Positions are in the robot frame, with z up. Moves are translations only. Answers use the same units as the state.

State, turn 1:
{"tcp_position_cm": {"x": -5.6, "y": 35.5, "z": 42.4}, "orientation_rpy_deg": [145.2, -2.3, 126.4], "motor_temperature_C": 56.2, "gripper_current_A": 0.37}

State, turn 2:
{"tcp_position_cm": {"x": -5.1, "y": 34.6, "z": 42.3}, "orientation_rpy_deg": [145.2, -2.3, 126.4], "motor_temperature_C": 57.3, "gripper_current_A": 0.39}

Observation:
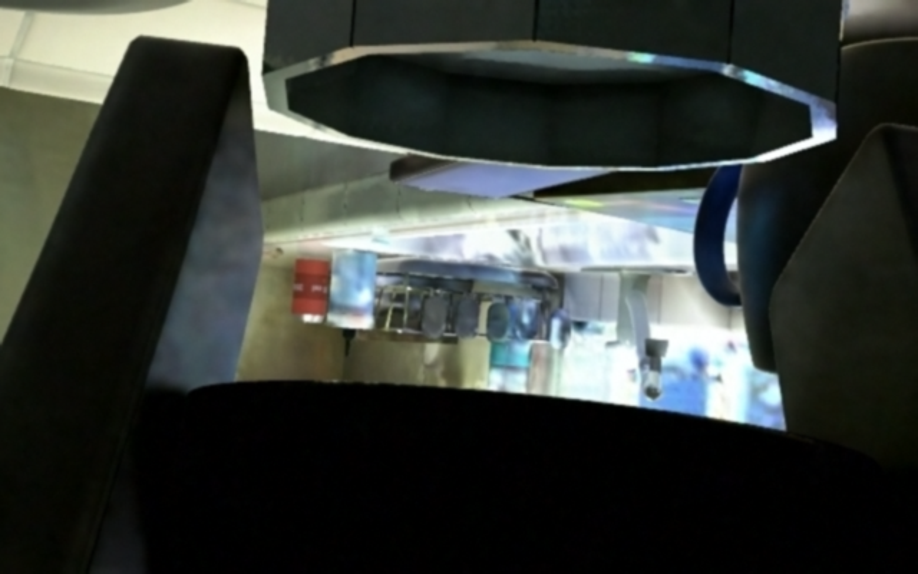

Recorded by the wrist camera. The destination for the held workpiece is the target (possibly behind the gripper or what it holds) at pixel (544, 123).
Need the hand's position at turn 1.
{"x": -5.6, "y": 35.5, "z": 42.4}

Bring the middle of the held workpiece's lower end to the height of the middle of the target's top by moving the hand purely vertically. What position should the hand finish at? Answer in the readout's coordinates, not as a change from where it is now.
{"x": -5.1, "y": 34.6, "z": 40.2}

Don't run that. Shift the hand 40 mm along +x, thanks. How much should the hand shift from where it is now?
{"x": 4.0, "y": 0.0, "z": 0.0}
